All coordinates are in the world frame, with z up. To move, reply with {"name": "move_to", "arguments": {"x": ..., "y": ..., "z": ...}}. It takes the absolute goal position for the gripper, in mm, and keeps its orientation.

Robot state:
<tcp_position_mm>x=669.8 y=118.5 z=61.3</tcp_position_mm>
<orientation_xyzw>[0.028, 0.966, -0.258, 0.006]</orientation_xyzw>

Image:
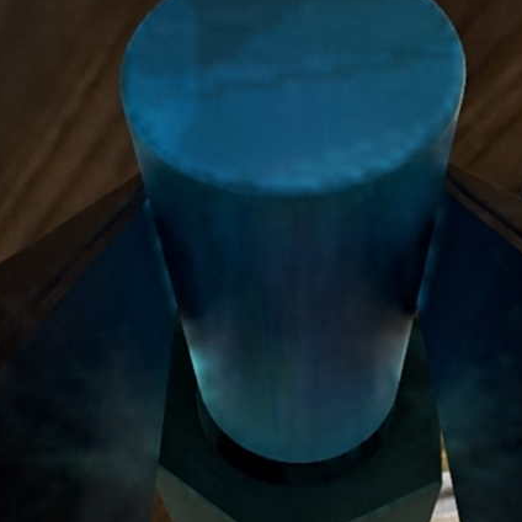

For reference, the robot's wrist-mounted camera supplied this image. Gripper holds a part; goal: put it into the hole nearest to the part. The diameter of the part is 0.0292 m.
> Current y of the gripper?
118.5

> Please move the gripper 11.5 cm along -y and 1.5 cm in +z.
{"name": "move_to", "arguments": {"x": 669.8, "y": 3.5, "z": 76.3}}

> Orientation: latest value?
[0.028, 0.966, -0.258, 0.006]
